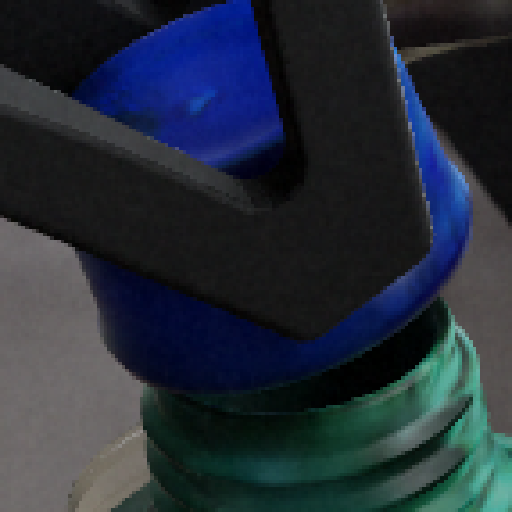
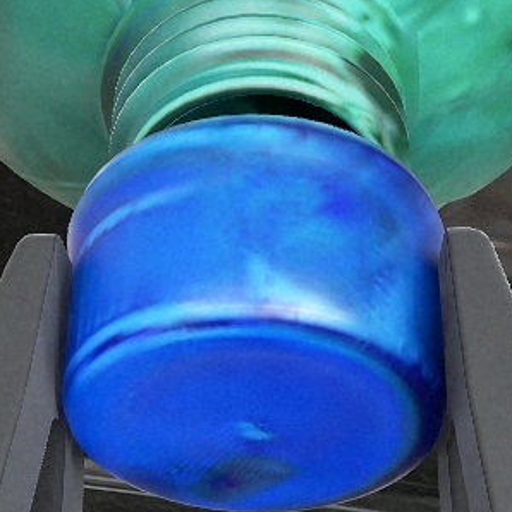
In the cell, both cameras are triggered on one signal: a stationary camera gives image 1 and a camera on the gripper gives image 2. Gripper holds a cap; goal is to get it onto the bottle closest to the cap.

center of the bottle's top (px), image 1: (301, 336)
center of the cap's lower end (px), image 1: (290, 276)
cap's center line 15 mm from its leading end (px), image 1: (232, 140)
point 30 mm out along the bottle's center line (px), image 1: (253, 41)
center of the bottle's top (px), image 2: (258, 202)
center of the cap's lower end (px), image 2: (255, 241)
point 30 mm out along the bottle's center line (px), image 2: (260, 432)
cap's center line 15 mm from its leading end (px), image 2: (253, 376)
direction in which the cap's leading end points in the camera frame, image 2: [0.04, -0.75, 0.66]
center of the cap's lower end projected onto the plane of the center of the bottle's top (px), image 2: (255, 202)
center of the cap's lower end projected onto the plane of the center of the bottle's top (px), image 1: (300, 334)

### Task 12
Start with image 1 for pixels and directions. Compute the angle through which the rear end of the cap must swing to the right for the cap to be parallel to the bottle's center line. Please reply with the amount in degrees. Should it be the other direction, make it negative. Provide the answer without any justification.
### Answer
12

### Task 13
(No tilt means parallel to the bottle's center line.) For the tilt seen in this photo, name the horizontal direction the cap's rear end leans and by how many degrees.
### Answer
Left, 12°

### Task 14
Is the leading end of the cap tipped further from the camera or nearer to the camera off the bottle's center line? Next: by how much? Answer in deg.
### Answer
1 degree further

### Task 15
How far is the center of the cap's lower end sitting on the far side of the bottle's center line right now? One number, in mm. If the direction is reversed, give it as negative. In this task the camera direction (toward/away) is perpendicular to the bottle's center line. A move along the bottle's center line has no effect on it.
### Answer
0

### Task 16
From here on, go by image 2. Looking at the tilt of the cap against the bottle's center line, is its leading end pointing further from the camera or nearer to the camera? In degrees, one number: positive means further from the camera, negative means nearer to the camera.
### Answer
-12

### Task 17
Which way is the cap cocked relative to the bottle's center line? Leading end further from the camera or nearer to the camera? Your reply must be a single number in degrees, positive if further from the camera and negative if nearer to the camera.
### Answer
-12

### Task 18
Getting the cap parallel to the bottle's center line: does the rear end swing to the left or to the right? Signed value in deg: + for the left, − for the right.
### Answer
-1
